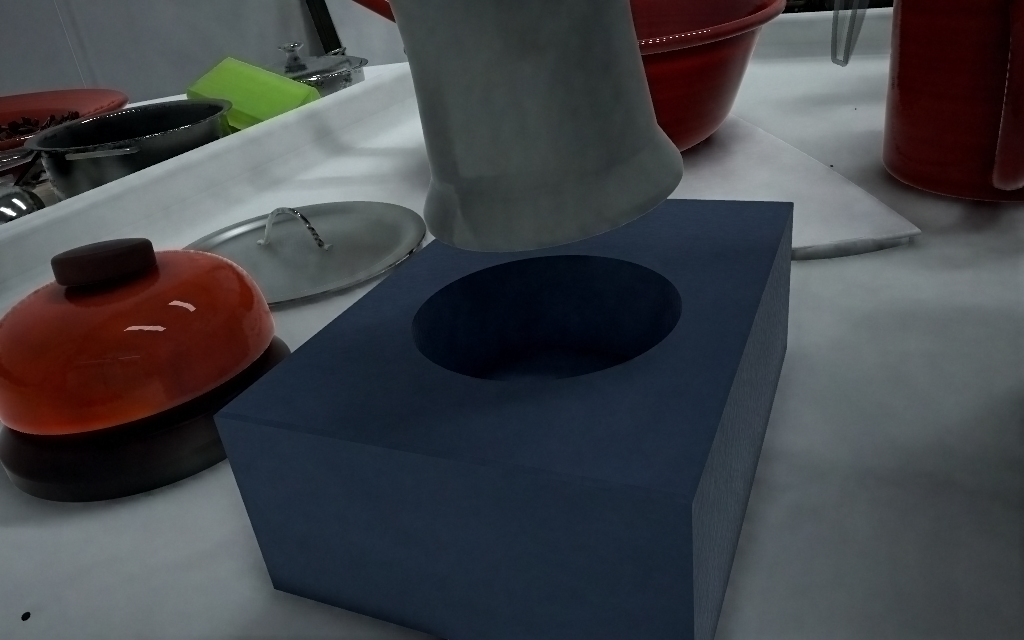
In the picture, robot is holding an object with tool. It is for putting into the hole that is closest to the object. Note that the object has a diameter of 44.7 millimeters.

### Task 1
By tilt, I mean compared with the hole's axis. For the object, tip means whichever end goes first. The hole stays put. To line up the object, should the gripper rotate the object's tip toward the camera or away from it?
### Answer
Rotate the tip 2° toward the camera.

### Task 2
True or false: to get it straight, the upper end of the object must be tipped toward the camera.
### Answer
False

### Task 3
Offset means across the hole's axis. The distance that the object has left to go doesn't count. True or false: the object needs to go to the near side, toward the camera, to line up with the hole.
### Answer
True

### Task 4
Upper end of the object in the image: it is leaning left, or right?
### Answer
left

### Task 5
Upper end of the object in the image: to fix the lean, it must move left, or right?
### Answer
right
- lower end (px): [552, 193]
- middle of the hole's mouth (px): [544, 309]
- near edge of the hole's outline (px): [550, 380]
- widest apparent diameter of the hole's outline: 272 px
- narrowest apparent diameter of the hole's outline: 123 px
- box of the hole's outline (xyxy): [411, 255, 682, 381]
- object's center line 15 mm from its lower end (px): [534, 108]
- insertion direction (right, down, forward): [0.12, 0.88, 0.46]
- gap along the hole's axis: 0.0215 m
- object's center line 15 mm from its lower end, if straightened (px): [543, 106]
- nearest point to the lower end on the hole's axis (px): [532, 197]
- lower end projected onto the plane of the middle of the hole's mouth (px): [563, 305]
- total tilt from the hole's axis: 6°
